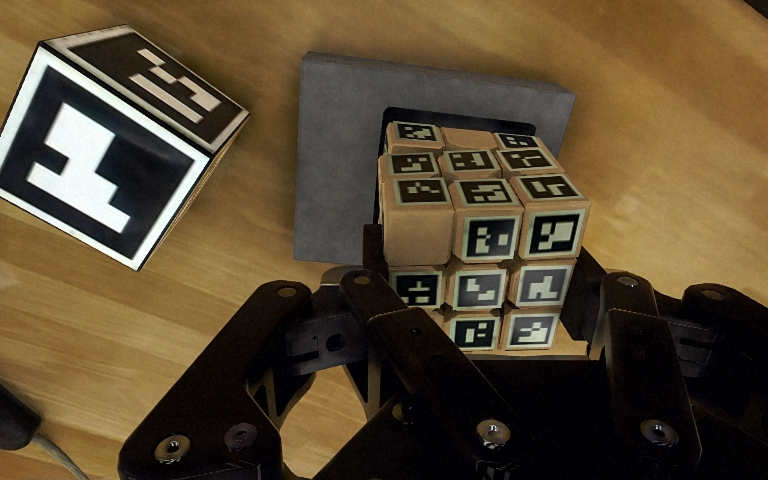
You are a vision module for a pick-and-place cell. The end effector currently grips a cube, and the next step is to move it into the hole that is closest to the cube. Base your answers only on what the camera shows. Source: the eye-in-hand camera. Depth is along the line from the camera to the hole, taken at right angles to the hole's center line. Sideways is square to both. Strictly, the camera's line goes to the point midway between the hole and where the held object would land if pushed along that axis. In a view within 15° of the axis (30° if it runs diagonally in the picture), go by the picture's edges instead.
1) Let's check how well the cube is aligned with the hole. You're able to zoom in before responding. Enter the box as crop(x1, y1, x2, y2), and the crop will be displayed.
crop(300, 20, 650, 370)
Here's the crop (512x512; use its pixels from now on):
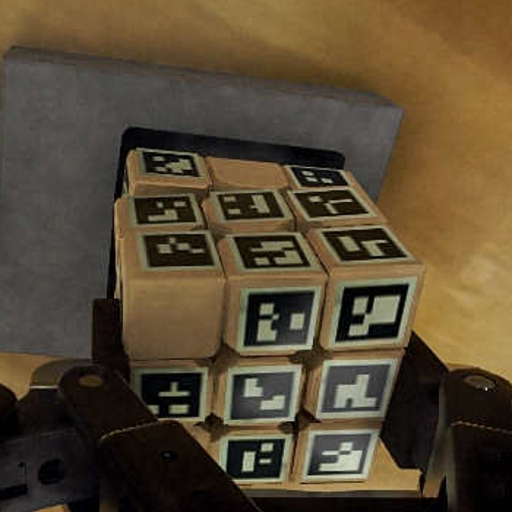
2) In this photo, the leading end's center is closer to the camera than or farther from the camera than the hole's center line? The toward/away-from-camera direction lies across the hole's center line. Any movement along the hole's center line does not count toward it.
closer
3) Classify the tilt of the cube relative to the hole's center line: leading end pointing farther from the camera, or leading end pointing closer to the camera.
closer
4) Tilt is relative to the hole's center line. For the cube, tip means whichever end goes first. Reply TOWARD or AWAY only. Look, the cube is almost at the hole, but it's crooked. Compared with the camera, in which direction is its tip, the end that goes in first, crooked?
TOWARD
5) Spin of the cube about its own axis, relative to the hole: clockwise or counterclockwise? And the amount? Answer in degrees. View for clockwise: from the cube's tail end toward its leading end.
counterclockwise, 1°
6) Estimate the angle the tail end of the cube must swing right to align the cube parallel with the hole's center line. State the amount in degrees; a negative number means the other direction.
3
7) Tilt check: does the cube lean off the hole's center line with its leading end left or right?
right
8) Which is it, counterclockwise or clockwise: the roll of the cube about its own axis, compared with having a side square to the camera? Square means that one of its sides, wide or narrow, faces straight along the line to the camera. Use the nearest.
clockwise
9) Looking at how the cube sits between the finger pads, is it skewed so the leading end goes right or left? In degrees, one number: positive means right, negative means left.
0
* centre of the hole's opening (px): (216, 245)
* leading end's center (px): (221, 256)
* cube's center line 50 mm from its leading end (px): (251, 375)
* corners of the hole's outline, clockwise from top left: (123, 125), (350, 152), (295, 346), (97, 327)
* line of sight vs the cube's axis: 31°
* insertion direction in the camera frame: [-0.03, -0.48, 0.88]
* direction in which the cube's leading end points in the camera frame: [-0.01, -0.58, 0.82]
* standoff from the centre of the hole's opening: 10 mm
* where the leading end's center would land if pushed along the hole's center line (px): (216, 242)
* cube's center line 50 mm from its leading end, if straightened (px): (258, 353)
